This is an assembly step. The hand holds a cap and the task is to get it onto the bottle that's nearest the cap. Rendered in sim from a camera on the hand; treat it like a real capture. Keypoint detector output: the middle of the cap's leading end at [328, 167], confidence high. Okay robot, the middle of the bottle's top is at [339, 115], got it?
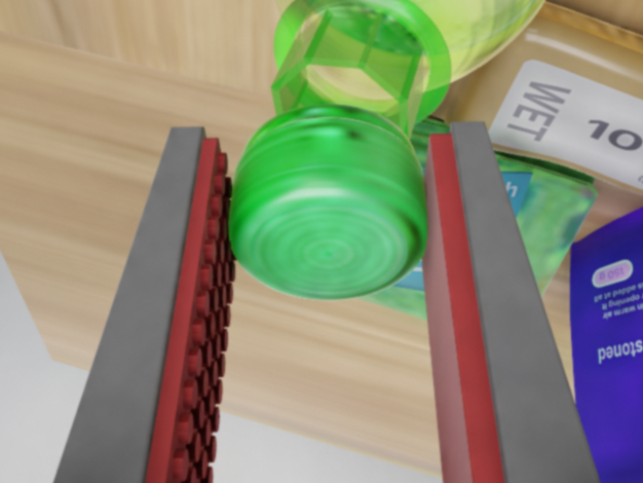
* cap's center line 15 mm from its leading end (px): [328, 242]
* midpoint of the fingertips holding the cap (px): [328, 194]
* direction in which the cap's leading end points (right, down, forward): [0.01, -0.76, 0.64]
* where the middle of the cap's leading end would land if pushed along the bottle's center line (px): [342, 130]
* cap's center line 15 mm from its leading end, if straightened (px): [301, 238]
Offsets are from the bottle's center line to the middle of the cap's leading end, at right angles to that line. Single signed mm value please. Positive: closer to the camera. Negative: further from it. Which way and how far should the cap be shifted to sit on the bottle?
3.0
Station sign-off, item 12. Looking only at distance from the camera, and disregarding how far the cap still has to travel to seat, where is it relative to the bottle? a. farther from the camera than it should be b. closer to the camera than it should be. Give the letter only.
a
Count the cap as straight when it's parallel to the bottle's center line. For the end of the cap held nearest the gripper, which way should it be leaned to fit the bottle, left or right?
left
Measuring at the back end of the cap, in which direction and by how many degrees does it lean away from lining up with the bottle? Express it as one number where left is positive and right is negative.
-15°
